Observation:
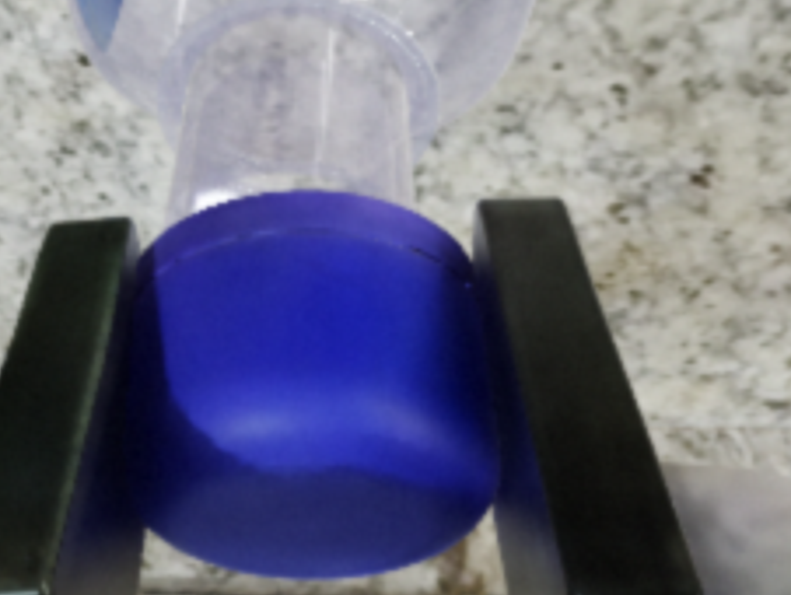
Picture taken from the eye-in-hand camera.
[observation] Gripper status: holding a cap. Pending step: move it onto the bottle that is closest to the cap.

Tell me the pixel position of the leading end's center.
x=301, y=298
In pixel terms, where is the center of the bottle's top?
x=287, y=250
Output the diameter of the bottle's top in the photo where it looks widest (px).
256
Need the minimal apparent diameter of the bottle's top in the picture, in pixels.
167
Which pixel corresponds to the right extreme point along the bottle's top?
x=418, y=257
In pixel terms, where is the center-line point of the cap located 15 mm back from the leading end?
x=306, y=457
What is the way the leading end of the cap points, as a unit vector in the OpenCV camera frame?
[0.04, -0.74, 0.67]
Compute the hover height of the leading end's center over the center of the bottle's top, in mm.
9.7
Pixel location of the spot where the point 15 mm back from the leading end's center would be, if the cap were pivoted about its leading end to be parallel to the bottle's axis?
x=295, y=450
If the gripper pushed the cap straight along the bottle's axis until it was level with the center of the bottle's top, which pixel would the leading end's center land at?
x=304, y=217
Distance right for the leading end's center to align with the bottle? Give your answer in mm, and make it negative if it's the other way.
-1.4
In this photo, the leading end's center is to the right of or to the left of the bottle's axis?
right
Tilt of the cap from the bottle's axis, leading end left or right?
left
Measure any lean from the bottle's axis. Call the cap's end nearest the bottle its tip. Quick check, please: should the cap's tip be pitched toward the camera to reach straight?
No
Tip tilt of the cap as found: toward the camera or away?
As found, the tip is tilted 4° toward the camera.
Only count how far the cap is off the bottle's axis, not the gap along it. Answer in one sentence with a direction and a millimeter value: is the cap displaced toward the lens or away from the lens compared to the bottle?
It is displaced 4.9 mm toward the lens.
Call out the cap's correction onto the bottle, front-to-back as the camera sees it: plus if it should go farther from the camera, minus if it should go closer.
+4.9 mm
